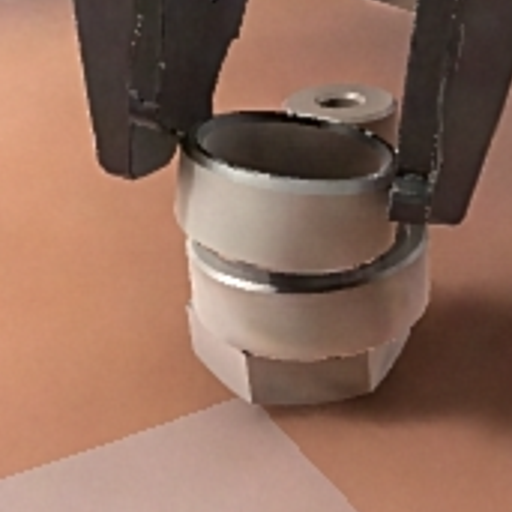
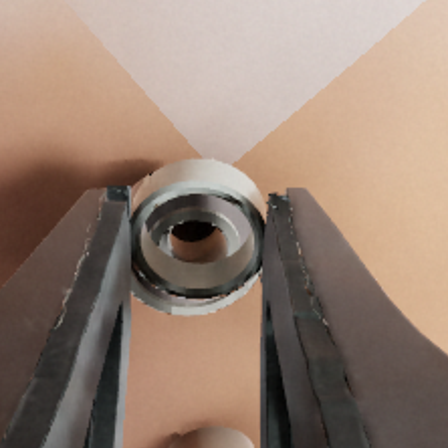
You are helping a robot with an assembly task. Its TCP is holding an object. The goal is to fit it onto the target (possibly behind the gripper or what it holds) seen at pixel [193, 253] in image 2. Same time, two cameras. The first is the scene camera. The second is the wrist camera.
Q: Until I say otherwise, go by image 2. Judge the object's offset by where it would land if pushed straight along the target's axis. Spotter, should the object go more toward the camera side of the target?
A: No

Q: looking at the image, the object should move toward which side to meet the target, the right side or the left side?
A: the left side

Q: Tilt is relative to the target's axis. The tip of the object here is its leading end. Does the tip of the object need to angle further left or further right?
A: Further left

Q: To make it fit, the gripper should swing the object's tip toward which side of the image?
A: Left
